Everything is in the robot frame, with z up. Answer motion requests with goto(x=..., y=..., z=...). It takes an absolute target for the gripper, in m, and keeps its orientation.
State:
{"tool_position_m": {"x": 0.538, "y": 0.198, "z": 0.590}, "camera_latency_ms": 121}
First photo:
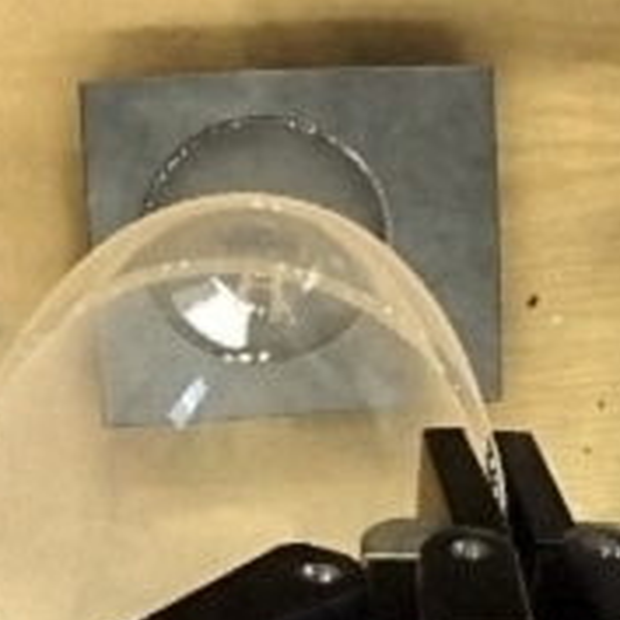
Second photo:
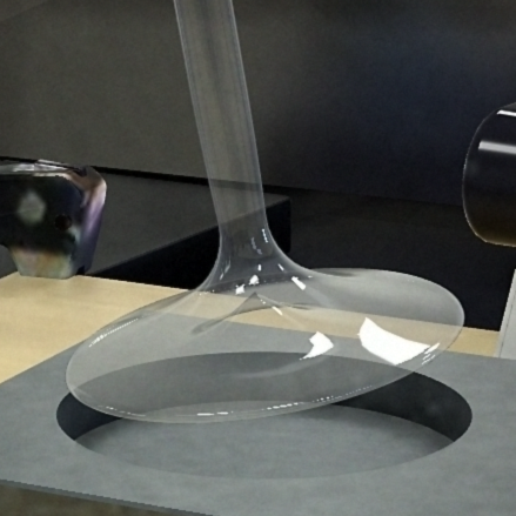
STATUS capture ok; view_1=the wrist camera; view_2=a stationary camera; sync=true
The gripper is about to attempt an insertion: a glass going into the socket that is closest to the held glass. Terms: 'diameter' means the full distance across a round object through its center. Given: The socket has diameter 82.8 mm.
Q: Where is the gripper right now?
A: {"x": 0.538, "y": 0.198, "z": 0.590}

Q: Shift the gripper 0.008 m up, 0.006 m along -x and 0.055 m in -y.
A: goto(x=0.532, y=0.143, z=0.598)
